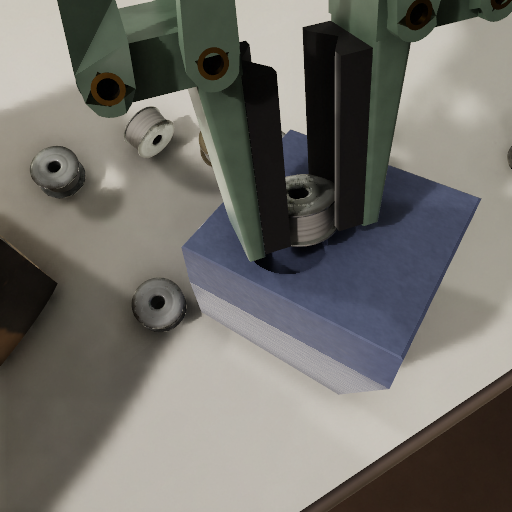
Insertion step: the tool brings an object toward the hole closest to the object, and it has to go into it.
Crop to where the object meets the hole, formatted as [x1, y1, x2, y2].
[220, 170, 400, 350]
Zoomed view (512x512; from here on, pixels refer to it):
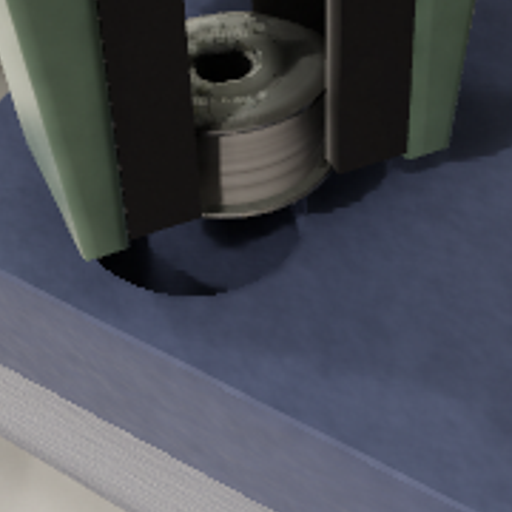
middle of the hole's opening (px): (189, 201)
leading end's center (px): (233, 158)
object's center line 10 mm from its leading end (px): (225, 78)
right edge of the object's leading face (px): (339, 151)
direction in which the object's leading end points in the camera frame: [0.14, 0.77, 0.63]
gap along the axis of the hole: 0.005 m
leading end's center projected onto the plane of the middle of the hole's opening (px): (231, 186)
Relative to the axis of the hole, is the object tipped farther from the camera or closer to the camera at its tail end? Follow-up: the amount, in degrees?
farther, 12 degrees
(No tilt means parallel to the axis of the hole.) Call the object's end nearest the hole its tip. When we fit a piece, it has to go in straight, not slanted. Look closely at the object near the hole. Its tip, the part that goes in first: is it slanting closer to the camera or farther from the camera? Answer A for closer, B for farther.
A
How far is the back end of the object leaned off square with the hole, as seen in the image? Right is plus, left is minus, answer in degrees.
-8°
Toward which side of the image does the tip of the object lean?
Right
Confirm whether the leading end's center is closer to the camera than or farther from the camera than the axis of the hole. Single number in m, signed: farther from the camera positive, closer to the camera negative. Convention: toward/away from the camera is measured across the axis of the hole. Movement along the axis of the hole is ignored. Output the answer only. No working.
0.002
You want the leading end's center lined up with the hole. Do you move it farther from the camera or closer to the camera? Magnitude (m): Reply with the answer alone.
closer, 0.002 m
